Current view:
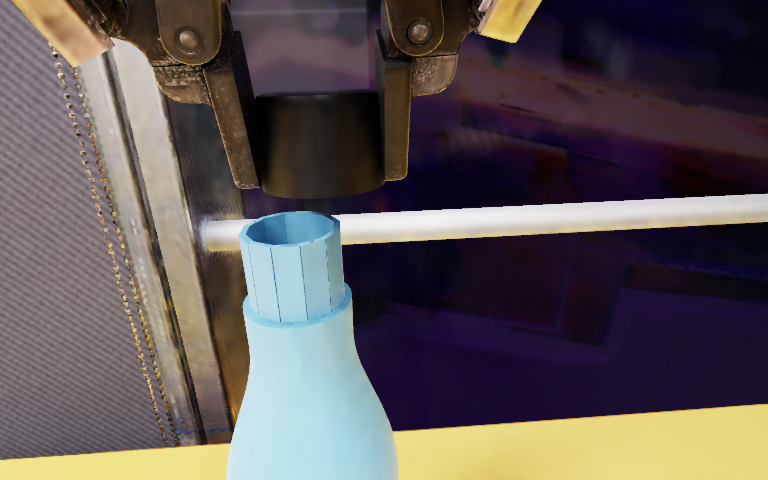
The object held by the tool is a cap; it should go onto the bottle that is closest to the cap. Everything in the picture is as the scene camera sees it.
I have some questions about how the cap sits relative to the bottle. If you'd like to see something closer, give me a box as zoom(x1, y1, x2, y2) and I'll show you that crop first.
zoom(220, 20, 490, 290)
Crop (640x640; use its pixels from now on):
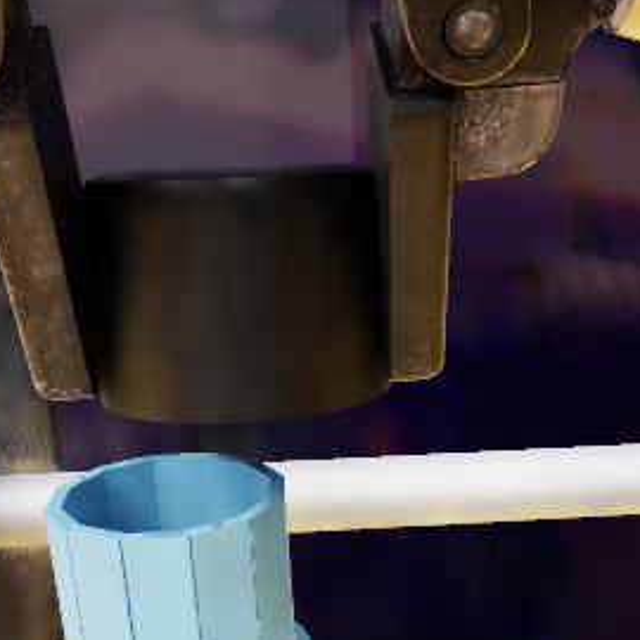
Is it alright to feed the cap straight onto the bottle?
Not yet. Swing the cap's back end 4° to the near side, pivoting on its leading end. Shift the cap 11.9 mm left. Then push it straight on.
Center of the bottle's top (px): (167, 491)
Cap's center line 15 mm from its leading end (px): (239, 274)
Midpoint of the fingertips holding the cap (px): (248, 354)
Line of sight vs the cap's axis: 79°
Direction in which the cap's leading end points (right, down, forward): [0.04, 0.95, 0.32]
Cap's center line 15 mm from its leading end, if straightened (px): (239, 275)
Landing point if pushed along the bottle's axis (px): (256, 482)
